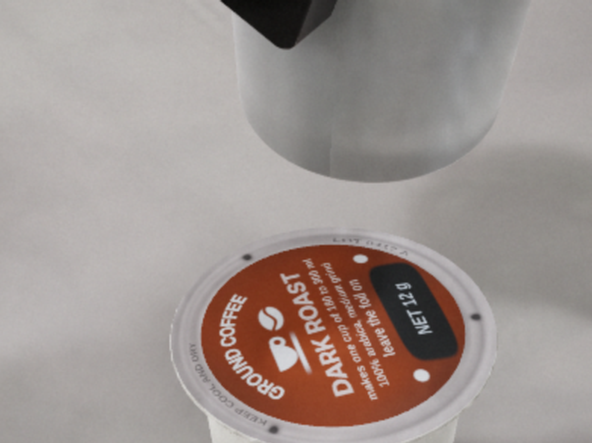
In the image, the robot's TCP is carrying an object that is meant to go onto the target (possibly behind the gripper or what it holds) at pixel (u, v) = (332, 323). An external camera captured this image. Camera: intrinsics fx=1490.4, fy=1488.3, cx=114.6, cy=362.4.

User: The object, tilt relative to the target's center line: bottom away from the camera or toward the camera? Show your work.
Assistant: If it were straight, the object would be seen about 55° from end-on
It's seen about 46° from end-on
Its tail end leans 55 - 46 = 9° toward the camera, so its bottom points away from the camera
Answer: away
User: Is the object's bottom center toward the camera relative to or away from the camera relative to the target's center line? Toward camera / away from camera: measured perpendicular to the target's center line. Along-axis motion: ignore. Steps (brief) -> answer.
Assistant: Bottom at (368, 91), target at (332, 323)
Gap along the axis ≈ 35.5 mm
Pushed straight on, it lands at (364, 275)
Its miss has a component of 48.6 px away from the camera
Scale that way ≈ 4.32 px/mm
Offset = 48.6 / 4.32 = 11.2 mm
Answer: away
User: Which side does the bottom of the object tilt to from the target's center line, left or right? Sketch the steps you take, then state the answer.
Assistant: Bottom at (368, 91)
10 mm back along its center line: (373, 38)
If it were straight, that would be at (369, 31)
The difference has a component of 4.0 px right
At about 7.34 px/mm, that's 4.0 / 7.34 = 0.5 mm
Its tail end leans asin(0.5 / 10) = 3° that way, so its bottom points left
Answer: left
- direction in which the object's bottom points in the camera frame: [0.06, 0.58, 0.81]
